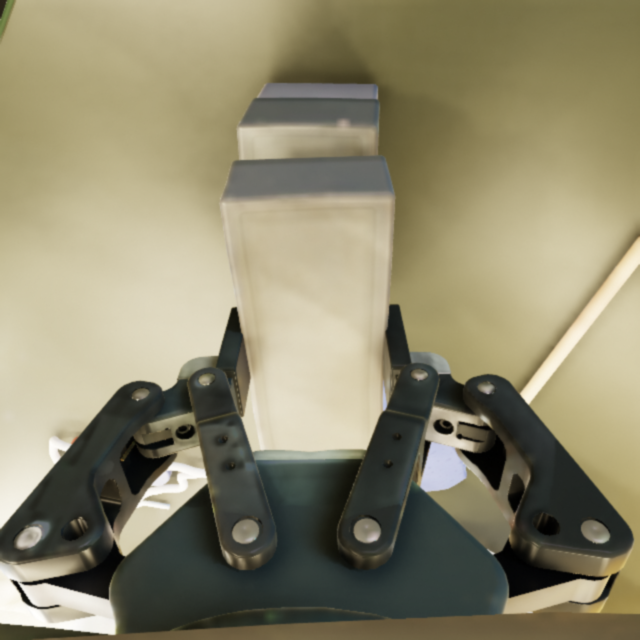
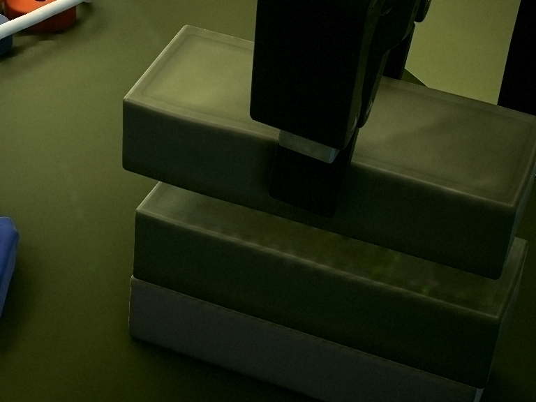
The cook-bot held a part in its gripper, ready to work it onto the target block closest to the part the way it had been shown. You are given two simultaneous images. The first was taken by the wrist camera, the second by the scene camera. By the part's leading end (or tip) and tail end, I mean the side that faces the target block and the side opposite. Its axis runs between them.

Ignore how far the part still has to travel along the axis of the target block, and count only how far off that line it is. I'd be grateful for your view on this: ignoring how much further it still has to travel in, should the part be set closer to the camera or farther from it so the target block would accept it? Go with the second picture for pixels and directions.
farther

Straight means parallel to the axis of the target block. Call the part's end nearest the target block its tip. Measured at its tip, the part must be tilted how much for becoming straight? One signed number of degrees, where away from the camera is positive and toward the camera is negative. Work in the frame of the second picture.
-6.4°

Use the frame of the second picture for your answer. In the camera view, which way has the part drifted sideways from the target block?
To the left

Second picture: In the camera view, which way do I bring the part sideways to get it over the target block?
To the right
